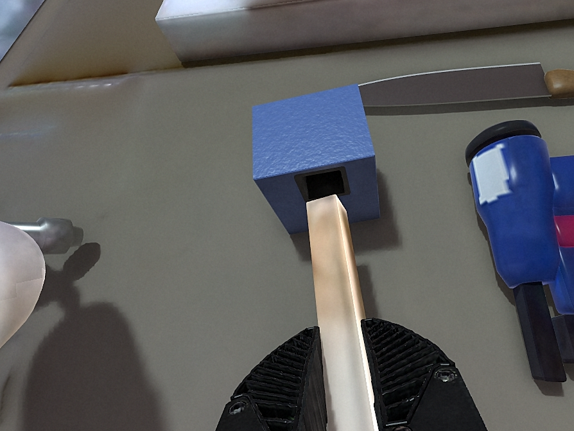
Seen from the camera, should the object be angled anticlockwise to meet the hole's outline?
No
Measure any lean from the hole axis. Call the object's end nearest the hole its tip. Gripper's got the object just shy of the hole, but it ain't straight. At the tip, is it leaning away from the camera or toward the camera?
Away
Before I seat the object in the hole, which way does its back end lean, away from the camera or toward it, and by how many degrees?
Toward the camera, by 4 degrees.
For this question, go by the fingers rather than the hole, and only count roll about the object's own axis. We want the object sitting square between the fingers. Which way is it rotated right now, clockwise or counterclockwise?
Right now it's rotated counterclockwise, by 11°.
